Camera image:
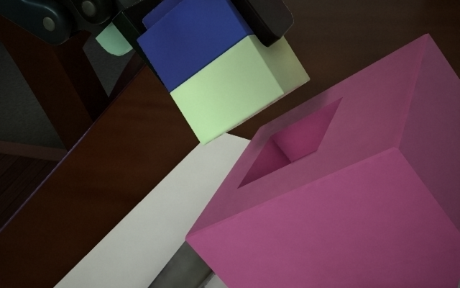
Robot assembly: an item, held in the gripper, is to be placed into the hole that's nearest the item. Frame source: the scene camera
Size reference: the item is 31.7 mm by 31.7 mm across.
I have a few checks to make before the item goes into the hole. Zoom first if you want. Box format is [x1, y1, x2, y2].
[140, 0, 410, 270]
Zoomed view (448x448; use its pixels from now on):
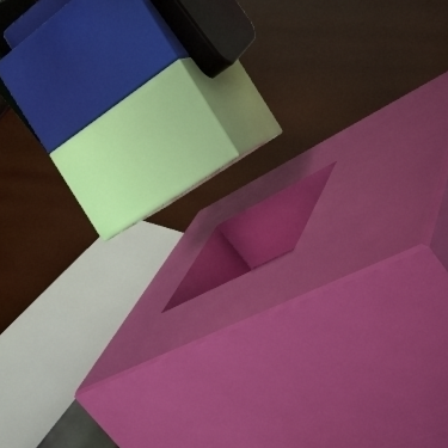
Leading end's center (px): [197, 185]
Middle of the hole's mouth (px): [250, 236]
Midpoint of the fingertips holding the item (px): [165, 109]
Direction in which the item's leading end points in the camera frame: [0.53, 0.85, 0.01]
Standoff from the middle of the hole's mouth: 14 mm
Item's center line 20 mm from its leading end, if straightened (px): [133, 104]
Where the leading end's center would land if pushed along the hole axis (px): [240, 239]

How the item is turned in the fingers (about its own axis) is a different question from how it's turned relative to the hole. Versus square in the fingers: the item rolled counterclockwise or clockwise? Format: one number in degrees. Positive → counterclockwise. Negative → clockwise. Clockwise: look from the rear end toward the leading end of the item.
9

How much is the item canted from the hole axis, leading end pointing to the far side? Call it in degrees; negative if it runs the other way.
-13

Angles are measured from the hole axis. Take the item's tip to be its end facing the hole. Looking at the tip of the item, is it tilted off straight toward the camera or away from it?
Toward

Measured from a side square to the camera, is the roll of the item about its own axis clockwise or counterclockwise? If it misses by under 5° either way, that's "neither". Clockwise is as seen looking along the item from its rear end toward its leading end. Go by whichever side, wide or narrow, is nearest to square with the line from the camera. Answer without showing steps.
Clockwise

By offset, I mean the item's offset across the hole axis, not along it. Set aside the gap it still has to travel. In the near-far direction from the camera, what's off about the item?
It's too far from the camera.

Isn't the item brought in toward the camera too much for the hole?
No

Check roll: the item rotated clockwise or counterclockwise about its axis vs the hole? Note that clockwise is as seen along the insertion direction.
Counterclockwise

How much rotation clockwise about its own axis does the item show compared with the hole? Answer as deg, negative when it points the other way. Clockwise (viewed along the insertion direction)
-12

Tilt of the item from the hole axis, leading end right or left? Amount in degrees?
Left, 6°

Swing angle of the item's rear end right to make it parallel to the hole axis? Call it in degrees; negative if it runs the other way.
-6

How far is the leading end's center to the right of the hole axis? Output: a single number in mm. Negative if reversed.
-2

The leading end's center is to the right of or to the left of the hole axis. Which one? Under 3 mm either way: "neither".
neither
